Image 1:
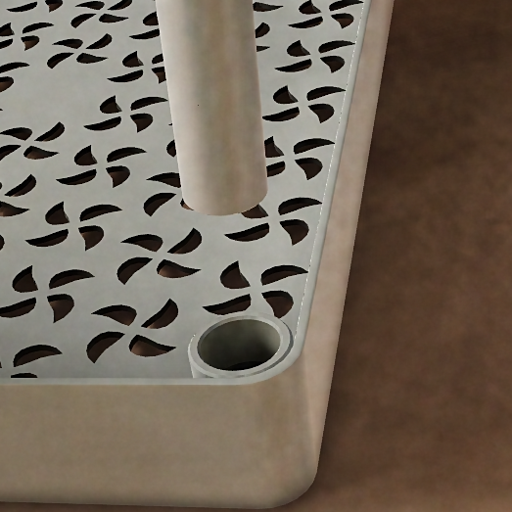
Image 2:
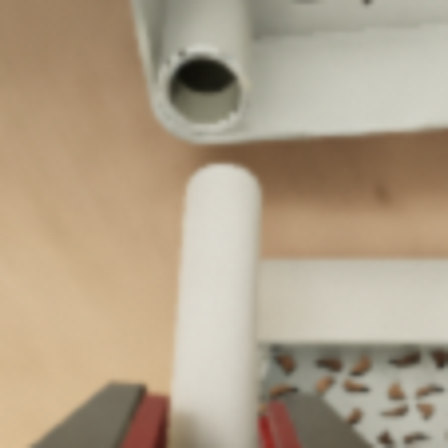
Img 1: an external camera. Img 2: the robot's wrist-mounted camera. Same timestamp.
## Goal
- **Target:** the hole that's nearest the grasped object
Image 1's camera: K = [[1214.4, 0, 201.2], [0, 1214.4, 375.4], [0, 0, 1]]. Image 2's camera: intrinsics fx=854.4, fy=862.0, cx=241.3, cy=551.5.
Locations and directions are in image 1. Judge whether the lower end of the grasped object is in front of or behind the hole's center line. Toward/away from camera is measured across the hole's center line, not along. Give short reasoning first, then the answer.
Image 1: leading end at (225, 192), hole at (239, 342)
Image 2: leading end at (223, 193), hole at (204, 94)
Let g be the gap along the axis, d the offset away from image 1's camera, and s the offset to the right in image 1
s ≈ 1.8 mm
In image 1 it looks 21.3 mm out along the axis: 0.78 g + 0.62 d = 21.3
In image 2 it looks 4.2 mm across the axis (right is positive): 0.9 d + 0.44 s = 4.2
Solving: g = 24.3 mm, d = 3.8 mm
Answer: behind

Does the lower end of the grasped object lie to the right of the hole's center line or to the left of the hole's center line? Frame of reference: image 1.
right

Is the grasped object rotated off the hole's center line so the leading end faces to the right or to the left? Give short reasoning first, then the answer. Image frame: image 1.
Leading end at (225, 192)
10 mm back along its center line: (218, 130)
If it were straight, that would be at (214, 130)
The difference has a component of 3.9 px to the right
At about 7.35 px/mm, that's 3.9 / 7.35 = 0.5 mm
Its rear end leans asin(0.5 / 10) = 3° that way, so its leading end points to the left
Answer: left
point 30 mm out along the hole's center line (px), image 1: (208, 173)
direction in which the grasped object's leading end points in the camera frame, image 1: [0.11, 0.74, 0.66]
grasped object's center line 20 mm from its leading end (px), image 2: (219, 292)
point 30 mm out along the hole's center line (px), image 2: (196, 217)
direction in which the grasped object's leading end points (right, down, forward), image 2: [0.03, -0.91, 0.41]
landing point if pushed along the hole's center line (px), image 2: (227, 96)
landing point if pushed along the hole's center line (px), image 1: (248, 325)

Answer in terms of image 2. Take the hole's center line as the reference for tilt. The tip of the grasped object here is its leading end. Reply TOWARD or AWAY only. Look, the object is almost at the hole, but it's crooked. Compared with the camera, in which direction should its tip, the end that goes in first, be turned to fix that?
AWAY
